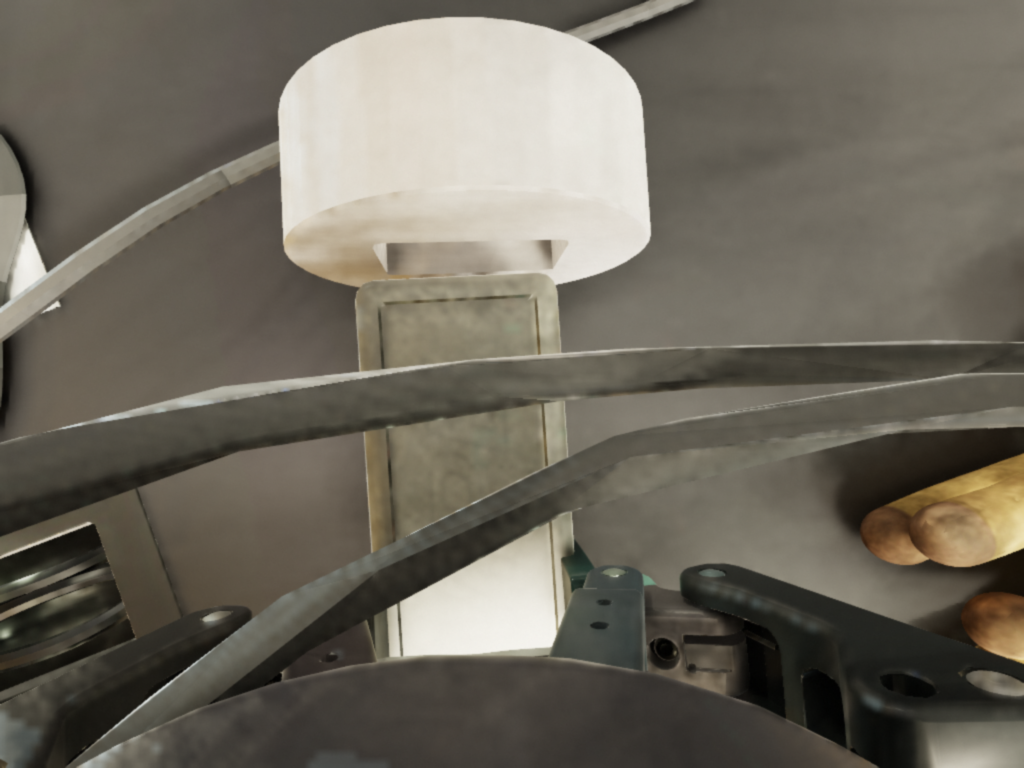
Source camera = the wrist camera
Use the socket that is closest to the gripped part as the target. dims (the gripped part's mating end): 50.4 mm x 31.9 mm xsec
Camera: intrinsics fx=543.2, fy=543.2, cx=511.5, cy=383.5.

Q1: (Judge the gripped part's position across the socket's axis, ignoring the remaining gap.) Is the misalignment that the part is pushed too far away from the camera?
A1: No

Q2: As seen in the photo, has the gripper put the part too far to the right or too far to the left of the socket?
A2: It has put it too far to the left.

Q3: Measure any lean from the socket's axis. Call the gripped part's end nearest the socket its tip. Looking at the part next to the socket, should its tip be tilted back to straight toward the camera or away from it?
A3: Its tip should be tilted back away from the camera.

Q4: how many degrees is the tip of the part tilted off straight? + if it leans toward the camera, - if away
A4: +2°

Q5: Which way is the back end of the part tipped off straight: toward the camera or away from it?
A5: The back end is tipped away from the camera.
